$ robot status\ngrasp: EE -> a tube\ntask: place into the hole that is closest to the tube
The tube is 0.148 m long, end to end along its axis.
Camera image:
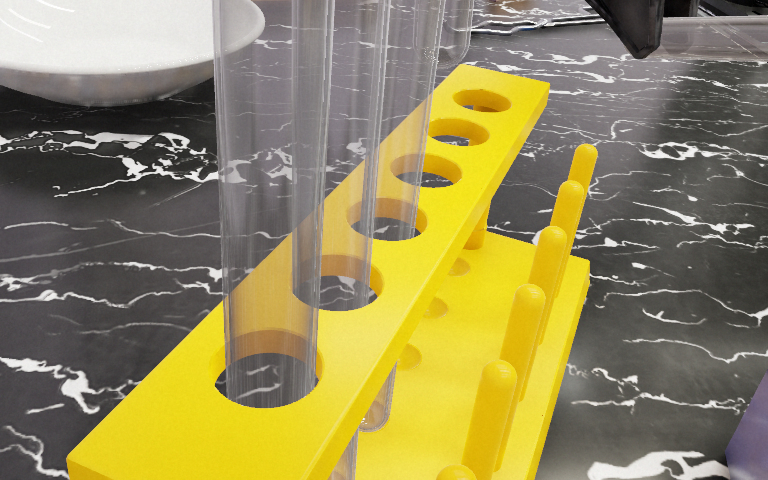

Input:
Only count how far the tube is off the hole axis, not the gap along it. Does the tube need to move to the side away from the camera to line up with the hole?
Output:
Yes
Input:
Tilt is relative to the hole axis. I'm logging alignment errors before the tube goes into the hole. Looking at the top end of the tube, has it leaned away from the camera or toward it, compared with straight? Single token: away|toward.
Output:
toward
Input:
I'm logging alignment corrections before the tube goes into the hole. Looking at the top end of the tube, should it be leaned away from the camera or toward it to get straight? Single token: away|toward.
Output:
away
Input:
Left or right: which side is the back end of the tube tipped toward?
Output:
Left
